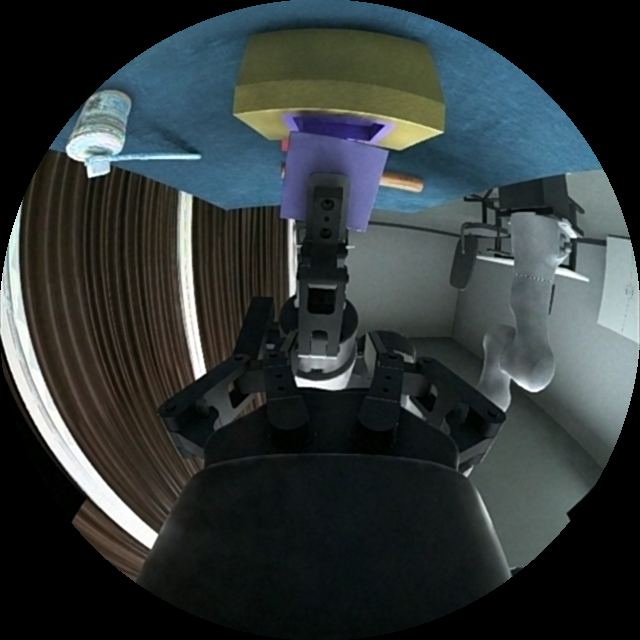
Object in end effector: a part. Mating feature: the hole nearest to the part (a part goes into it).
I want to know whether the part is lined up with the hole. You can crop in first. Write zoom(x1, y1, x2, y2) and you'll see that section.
zoom(230, 40, 430, 240)
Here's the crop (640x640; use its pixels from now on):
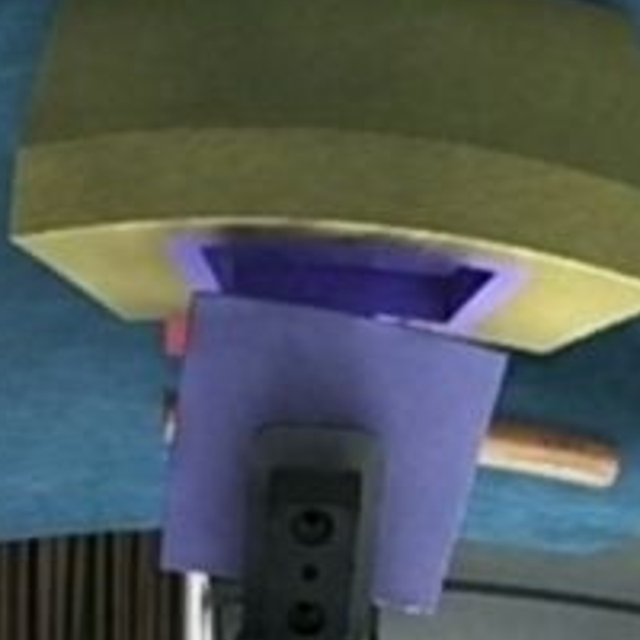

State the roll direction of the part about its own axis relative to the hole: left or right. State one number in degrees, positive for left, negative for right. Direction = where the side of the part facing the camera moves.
-2

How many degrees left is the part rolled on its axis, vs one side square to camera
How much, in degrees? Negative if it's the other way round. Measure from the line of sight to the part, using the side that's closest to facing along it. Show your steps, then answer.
Across its leading end, its midline runs from (212, 296) to (477, 347)
Square to the camera, that would run from (212, 296) to (478, 347)
So it's rolled about 2° right
Answer: -2

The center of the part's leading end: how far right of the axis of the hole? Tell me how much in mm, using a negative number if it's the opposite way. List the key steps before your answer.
Leading end at (346, 315), hole at (343, 286)
Gap along the axis ≈ 10.0 mm
Pushed straight in, it lands at (350, 269)
Its miss has a component of 5.4 px right
Scale that way ≈ 5.22 px/mm
Offset = 5.4 / 5.22 = 1.0 mm
Answer: 1.0

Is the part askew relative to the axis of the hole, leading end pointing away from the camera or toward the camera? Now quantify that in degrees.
12° toward

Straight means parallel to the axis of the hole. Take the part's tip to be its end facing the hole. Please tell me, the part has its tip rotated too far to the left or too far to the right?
Too far to the right.
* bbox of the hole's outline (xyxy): [198, 247, 497, 324]
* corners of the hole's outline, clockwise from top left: (198, 247), (497, 272), (446, 324), (230, 307)
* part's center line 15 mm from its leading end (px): (331, 387)
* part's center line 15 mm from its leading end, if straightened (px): (341, 388)
